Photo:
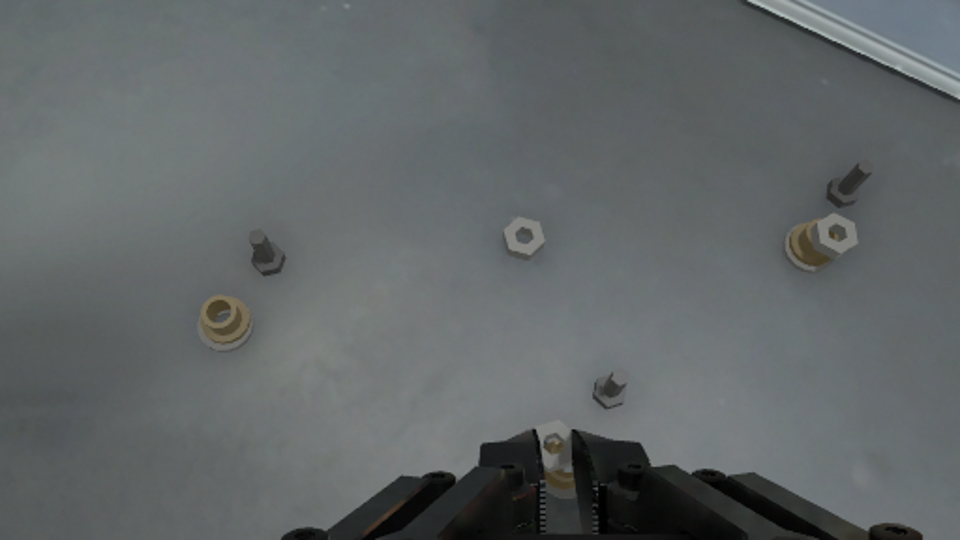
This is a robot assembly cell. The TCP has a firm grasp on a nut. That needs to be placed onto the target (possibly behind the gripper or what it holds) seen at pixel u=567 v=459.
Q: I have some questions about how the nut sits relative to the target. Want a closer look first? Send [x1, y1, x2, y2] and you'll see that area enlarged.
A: [440, 350, 630, 540]
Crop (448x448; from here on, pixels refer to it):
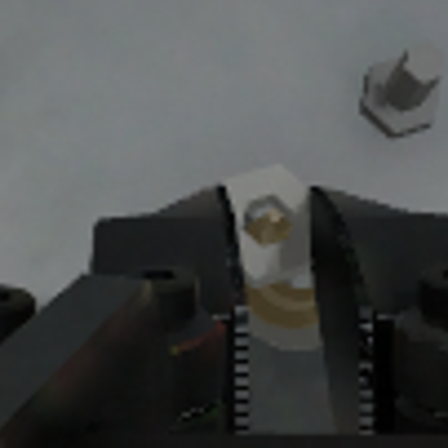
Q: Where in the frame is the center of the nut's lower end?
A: (265, 231)
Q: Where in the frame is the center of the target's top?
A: (300, 256)
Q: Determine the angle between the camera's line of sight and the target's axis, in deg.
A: 12
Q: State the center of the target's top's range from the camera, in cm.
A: 24.3 cm
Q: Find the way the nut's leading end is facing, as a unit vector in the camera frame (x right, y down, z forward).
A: [0.03, 0.42, 0.91]
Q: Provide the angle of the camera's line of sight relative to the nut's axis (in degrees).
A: 13
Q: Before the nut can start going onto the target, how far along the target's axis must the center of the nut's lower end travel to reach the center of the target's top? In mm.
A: Can't tell exactly when looking along the axis: about 0 to 22 mm. A look from the side would help.
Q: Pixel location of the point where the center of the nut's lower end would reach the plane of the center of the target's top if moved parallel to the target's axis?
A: (258, 243)
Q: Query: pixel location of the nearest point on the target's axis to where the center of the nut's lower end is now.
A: (309, 245)
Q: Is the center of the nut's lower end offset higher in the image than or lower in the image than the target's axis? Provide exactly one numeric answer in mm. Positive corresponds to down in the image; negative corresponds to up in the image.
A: -2
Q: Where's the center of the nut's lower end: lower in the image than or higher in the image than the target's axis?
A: higher
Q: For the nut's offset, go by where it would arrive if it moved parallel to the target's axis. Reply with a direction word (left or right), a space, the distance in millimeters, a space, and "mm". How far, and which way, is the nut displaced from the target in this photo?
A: left 5 mm
